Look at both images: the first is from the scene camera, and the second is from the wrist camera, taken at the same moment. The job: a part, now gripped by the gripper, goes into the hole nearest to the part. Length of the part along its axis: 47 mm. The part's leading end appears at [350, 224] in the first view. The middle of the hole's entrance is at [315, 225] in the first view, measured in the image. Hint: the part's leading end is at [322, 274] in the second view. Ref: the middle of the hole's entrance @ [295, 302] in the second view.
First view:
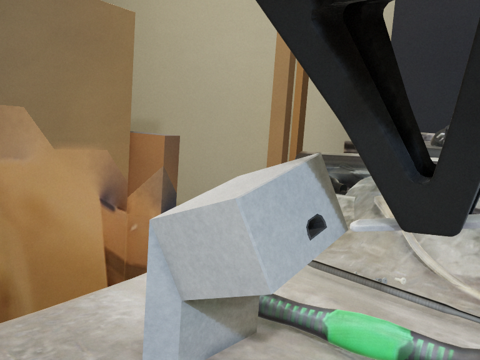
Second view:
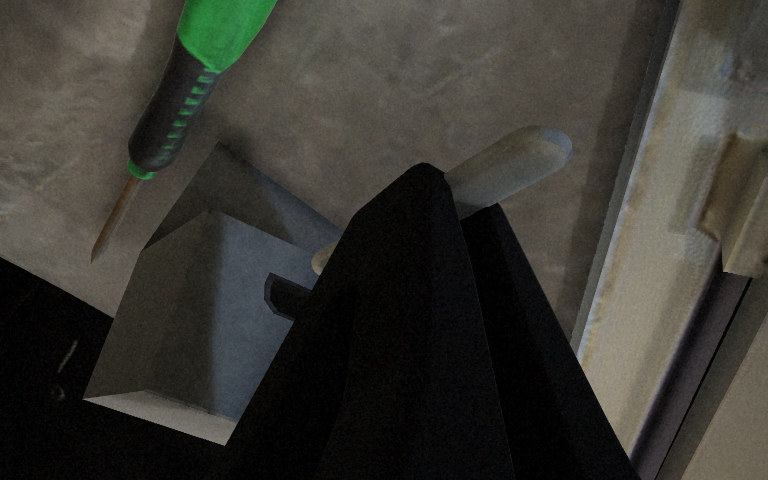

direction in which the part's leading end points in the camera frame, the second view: [-0.53, 0.30, 0.79]
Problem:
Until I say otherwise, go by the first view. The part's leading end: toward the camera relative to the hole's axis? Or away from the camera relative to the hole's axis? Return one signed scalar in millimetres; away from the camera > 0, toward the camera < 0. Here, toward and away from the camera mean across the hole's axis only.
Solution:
2
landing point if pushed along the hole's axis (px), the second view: [290, 285]
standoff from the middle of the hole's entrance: 11 mm
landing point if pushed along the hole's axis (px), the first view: [320, 229]
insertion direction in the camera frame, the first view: [-0.72, 0.20, 0.67]
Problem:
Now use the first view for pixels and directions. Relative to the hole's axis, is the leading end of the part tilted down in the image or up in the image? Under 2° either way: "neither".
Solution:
up
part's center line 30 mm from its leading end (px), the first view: [456, 220]
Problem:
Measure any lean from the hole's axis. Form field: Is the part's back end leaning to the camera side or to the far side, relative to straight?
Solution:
The back end leans 3° to the far side.
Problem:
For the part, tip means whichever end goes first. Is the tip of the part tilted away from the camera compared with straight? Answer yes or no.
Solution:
no
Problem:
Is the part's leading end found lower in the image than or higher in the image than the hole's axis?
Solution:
lower
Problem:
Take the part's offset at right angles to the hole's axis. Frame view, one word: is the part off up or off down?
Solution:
down
